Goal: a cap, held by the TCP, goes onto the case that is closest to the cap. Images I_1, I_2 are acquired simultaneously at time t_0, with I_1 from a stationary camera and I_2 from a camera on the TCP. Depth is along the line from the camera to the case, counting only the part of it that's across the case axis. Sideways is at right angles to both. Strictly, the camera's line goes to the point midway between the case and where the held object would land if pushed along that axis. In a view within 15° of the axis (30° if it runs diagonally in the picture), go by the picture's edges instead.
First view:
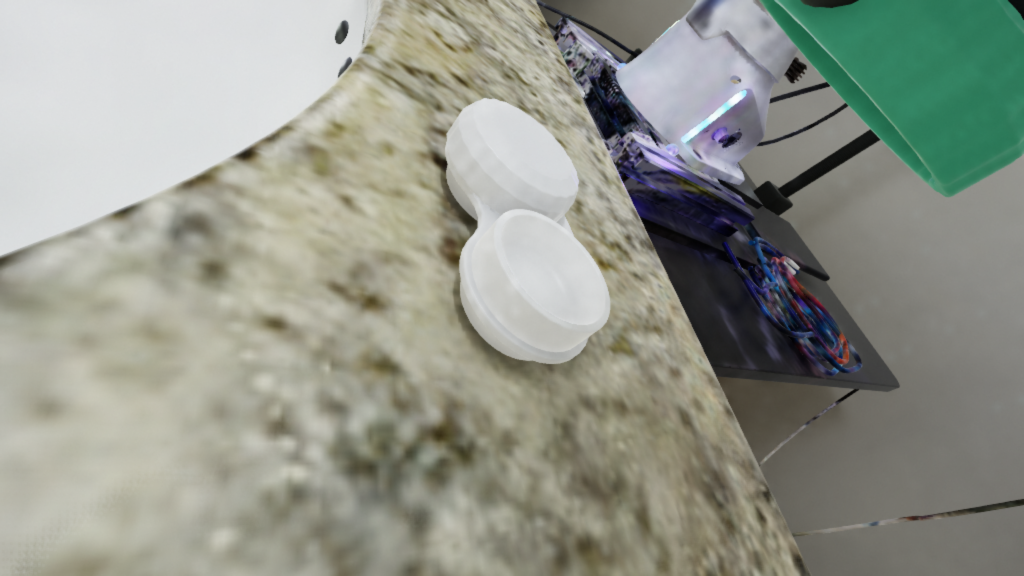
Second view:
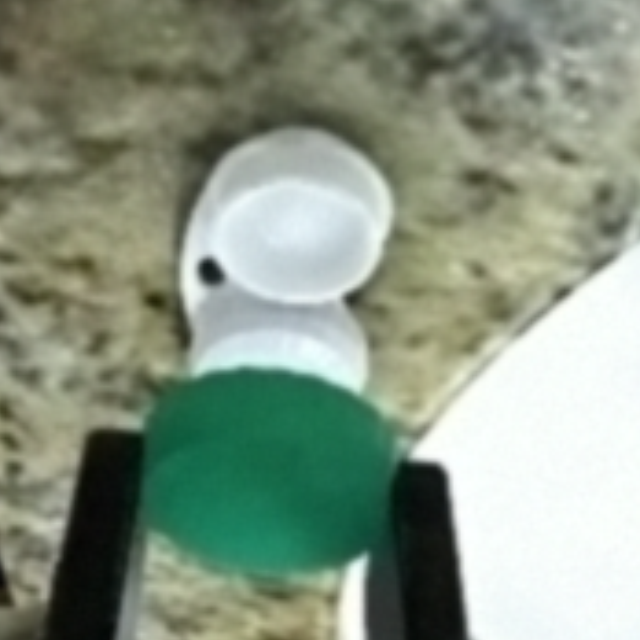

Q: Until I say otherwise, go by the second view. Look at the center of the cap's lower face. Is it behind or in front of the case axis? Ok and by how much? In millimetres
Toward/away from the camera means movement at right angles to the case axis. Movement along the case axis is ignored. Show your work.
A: The second view: leading end at (271, 452), case at (294, 243)
The first view: leading end at (841, 85), case at (556, 266)
Let g be the gap along the axis, d the offset away from the second view's camera, and s the offset to the right in the second view
s ≈ 0.0 mm
In the second view it looks 25.2 mm out along the axis: 0.68 g + 0.73 d = 25.2
In the first view it looks 6.1 mm across the axis (down is positive): -0.73 d - 0.68 s = 6.1
Solving: g = 46.0 mm, d = -8.4 mm
So: In front, 8.4 mm
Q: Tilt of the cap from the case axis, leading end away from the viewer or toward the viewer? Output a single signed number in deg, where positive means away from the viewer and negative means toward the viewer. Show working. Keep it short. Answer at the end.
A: If it were straight, the cap would be seen about 54° from end-on
It's seen about 54° from end-on
Its tail end leans 54 - 54 = 0°
So: 0
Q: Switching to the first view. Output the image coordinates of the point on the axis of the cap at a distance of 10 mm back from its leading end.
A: (947, 3)
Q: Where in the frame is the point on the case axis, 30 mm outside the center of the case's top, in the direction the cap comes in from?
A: (693, 144)
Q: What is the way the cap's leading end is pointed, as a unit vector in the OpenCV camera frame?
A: [-0.60, 0.54, 0.59]
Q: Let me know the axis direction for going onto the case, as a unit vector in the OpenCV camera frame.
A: [-0.58, 0.55, 0.60]
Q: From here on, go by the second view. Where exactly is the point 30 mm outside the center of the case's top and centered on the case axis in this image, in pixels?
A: (277, 394)
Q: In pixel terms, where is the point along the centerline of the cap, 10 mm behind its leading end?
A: (262, 521)
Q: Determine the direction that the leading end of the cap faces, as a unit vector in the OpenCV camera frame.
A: [0.11, -0.80, 0.59]
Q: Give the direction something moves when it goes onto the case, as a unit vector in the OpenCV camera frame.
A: [0.10, -0.80, 0.59]
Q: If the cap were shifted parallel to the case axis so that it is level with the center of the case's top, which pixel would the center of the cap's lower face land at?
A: (298, 202)
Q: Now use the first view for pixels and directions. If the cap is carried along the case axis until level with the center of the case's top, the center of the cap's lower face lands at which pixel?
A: (567, 304)
